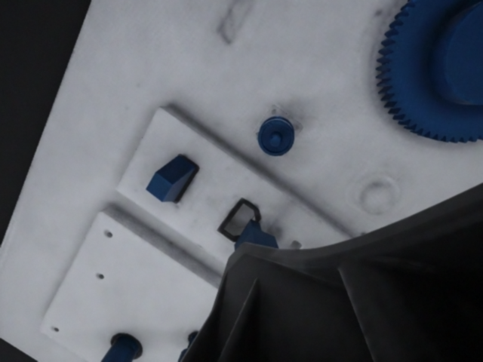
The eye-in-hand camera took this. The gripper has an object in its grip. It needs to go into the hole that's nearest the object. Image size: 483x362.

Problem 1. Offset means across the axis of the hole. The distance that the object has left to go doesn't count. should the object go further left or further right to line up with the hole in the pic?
further left
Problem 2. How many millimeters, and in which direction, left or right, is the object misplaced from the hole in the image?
5.6 mm, right
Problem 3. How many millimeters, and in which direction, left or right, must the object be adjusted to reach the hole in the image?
5.6 mm, left
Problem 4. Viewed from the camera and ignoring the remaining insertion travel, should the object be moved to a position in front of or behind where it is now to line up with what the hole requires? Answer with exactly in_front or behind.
in_front
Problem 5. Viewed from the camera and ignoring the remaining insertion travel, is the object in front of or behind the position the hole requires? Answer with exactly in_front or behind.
behind
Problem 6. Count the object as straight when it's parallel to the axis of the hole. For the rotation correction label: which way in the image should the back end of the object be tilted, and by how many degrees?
Left, 13°
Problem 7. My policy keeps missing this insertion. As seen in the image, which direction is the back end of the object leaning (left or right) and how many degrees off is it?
Right, 13 degrees
